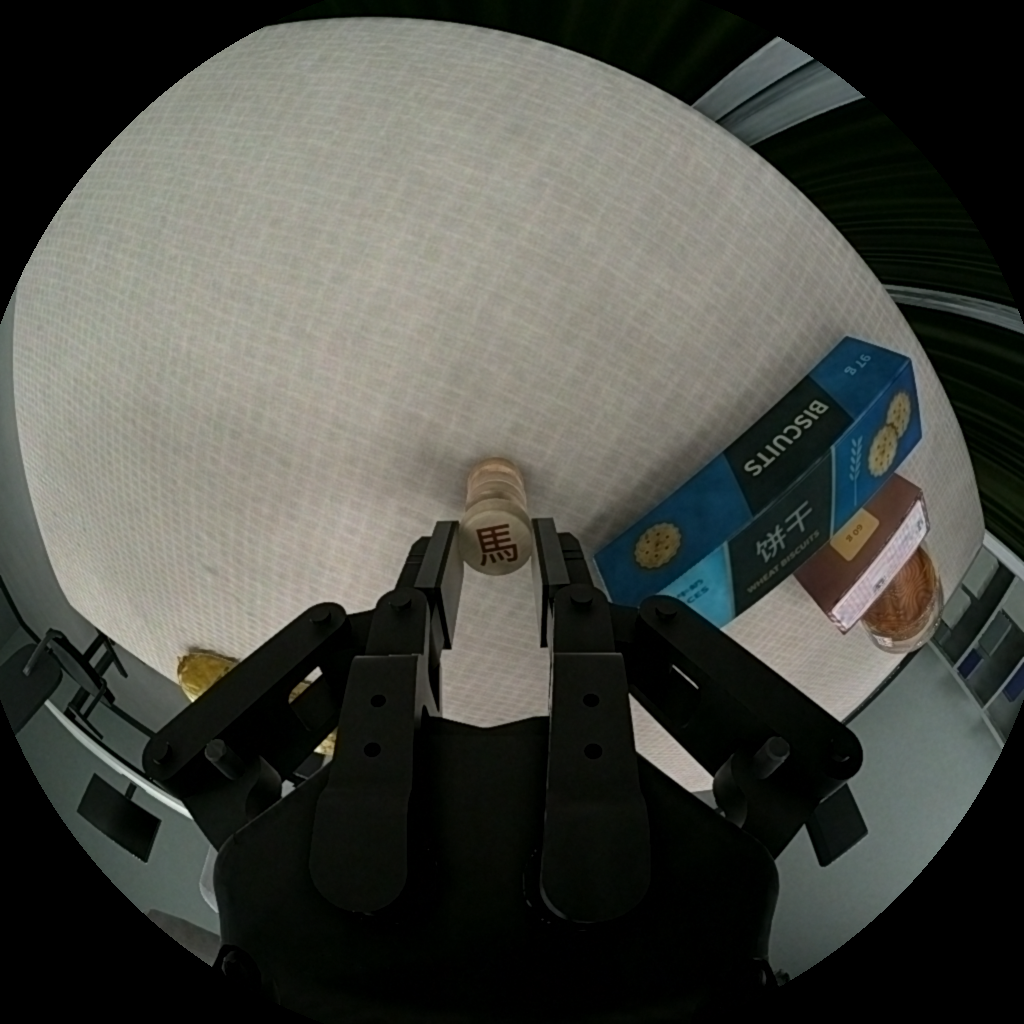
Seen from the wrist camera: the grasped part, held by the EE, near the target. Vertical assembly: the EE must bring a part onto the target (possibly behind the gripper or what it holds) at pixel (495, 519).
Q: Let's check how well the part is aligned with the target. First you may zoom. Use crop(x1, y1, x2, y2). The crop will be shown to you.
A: crop(440, 420, 590, 570)
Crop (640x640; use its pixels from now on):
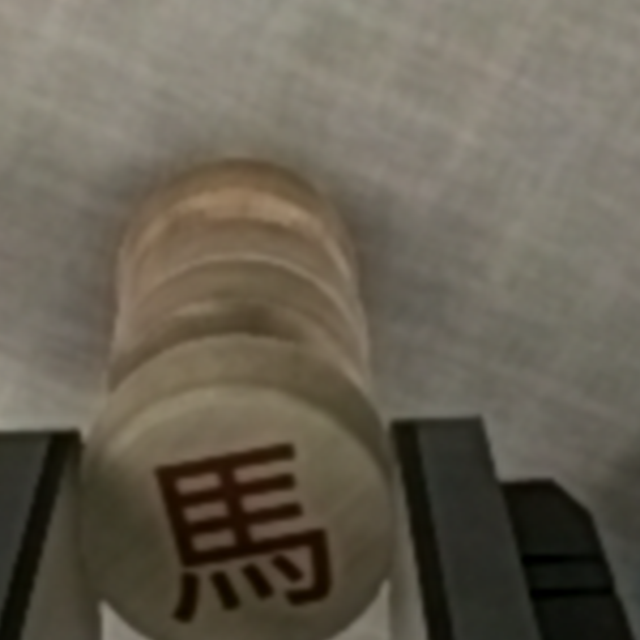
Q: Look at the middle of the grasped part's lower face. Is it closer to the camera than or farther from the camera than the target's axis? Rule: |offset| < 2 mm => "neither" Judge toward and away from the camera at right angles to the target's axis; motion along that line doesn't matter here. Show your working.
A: Leading end at (240, 469), target at (236, 423)
Gap along the axis ≈ 17.6 mm
Pushed straight on, it lands at (242, 367)
Its miss has a component of 55.8 px closer to the camera
Scale that way ≈ 9.72 px/mm
Offset = 55.8 / 9.72 = 5.7 mm
Final answer: Closer
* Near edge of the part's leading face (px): (244, 328)
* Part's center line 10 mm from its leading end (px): (237, 533)
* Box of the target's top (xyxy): [103, 301, 369, 533]
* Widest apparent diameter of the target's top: 266 px
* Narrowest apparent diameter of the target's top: 230 px
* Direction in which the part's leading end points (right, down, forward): [-0.02, -0.44, 0.90]
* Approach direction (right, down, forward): [-0.02, -0.48, 0.88]
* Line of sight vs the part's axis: 29°
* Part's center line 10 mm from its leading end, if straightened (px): (238, 538)
